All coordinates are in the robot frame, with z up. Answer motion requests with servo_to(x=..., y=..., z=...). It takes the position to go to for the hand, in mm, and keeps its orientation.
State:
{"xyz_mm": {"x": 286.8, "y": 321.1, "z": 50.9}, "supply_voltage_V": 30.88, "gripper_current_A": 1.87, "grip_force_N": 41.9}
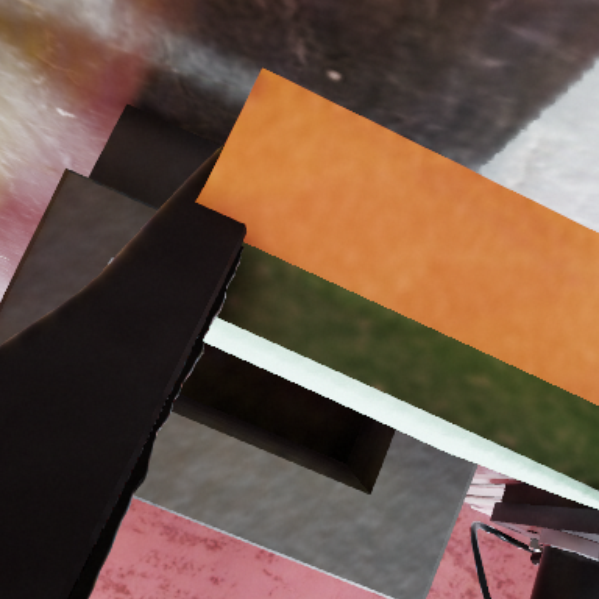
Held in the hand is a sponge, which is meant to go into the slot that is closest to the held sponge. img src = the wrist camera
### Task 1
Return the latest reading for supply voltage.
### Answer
30.88 V

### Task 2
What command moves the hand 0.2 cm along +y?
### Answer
servo_to(x=286.8, y=323.1, z=50.9)
